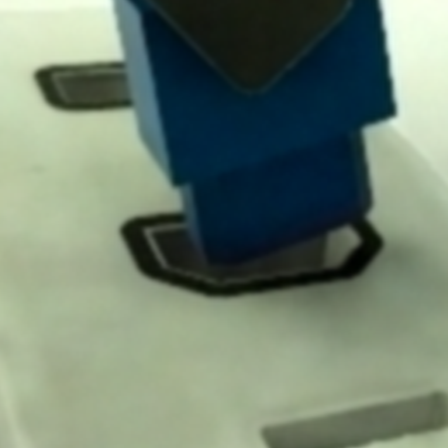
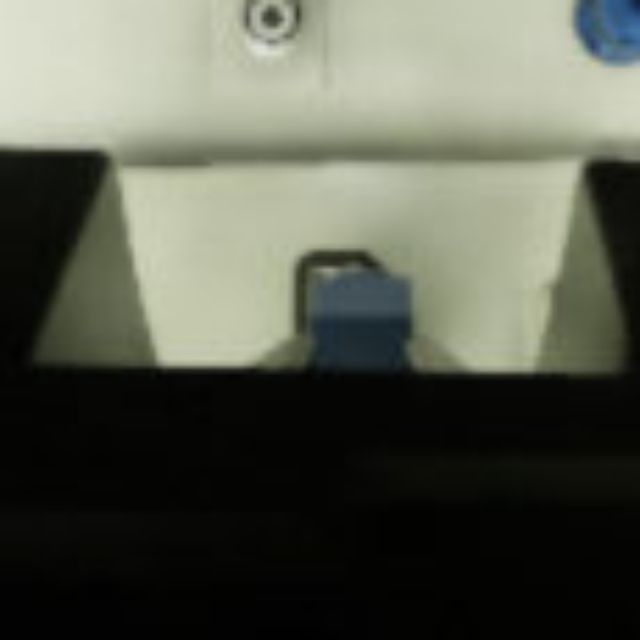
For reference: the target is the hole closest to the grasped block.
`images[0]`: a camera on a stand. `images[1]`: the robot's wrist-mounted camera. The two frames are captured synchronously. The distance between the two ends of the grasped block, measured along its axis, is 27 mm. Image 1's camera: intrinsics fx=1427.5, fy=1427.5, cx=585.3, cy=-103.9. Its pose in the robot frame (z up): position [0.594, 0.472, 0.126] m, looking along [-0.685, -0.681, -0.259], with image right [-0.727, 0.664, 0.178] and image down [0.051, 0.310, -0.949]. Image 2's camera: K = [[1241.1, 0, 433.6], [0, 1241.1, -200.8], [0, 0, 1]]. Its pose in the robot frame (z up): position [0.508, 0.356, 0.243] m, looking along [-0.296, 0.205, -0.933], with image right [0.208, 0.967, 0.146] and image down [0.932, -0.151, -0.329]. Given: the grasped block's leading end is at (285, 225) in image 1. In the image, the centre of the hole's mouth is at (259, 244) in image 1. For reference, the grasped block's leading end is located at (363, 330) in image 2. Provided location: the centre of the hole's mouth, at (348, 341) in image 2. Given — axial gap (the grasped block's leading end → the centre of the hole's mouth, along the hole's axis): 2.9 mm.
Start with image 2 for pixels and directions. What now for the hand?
Tilt the grasped block's rear end 6° right and 14° up in the image, pivoting on its leading end. Shift the grasped block 1.8 mm left and 1.6 mm down in the image. Then guide it straight in.
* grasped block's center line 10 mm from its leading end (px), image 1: (269, 130)
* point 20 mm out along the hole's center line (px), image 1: (285, 52)
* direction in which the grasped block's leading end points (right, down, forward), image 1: [0.09, 0.95, 0.30]
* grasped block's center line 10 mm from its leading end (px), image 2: (362, 356)
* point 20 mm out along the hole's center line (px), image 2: (361, 354)
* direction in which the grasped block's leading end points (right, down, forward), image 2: [-0.04, 0.09, 1.00]
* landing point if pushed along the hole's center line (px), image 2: (361, 329)
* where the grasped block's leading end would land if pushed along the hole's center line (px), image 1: (282, 252)
